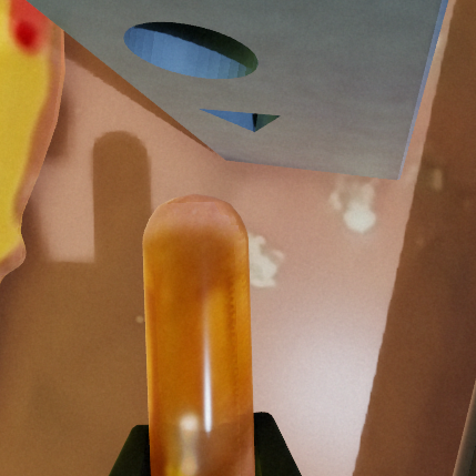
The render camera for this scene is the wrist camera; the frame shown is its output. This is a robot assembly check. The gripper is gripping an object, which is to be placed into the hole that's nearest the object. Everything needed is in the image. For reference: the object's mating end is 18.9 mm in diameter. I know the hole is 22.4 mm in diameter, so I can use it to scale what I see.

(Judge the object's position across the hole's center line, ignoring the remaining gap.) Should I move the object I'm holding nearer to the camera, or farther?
I should move it nearer.
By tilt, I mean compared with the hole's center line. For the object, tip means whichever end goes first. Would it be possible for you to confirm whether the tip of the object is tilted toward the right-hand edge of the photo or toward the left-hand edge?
It is tilted toward the left-hand edge.
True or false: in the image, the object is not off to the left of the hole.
True
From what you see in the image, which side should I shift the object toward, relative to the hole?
The left
